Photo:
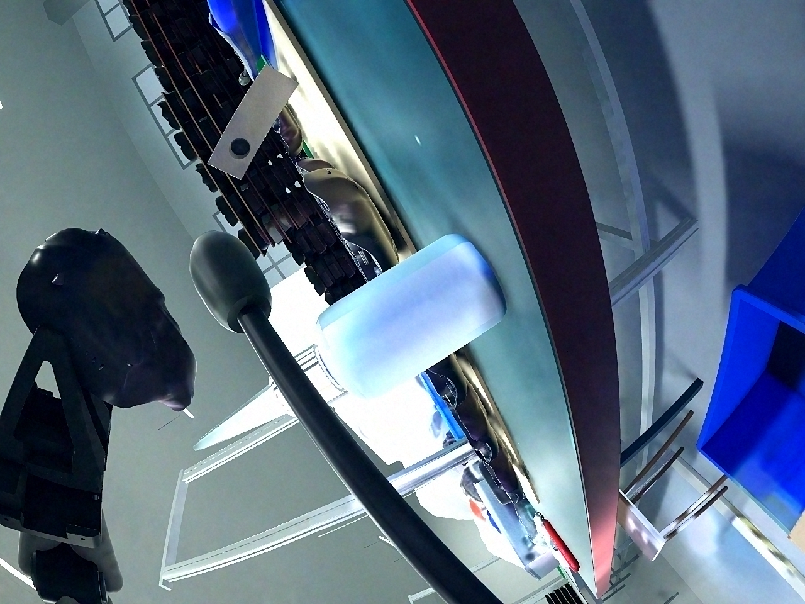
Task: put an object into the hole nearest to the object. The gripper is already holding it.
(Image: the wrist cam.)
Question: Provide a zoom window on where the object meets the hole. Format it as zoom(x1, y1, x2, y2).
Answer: zoom(50, 80, 390, 420)
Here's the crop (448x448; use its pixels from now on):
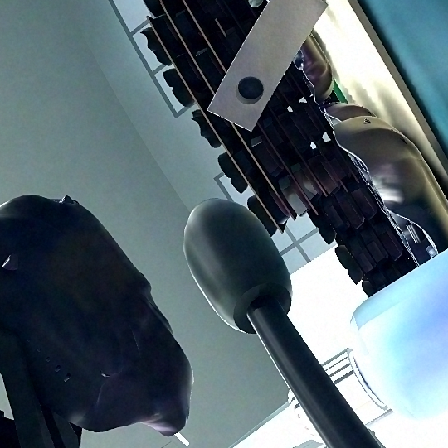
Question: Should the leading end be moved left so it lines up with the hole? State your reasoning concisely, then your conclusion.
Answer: Leading end at (211, 220), hole at (249, 90)
Gap along the axis ≈ 182.5 mm
Pushed straight in, it lands at (253, 87)
Its miss has a component of 4.1 px right
Scale that way ≈ 1.82 px/mm
Offset = 4.1 / 1.82 = 2.3 mm
Final answer: Yes
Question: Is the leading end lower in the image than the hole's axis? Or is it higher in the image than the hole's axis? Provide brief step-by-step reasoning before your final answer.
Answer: Leading end at (211, 220), hole at (249, 90)
Gap along the axis ≈ 182.5 mm
Pushed straight in, it lands at (253, 87)
Its miss has a component of 2.7 px up in the image
Scale that way ≈ 1.78 px/mm
Offset = 2.7 / 1.78 = 1.5 mm
Final answer: Higher
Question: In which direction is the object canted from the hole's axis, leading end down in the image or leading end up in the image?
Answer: Up
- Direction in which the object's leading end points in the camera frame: [-0.62, -0.58, 0.53]
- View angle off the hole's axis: 8°
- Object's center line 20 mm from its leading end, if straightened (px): (199, 276)
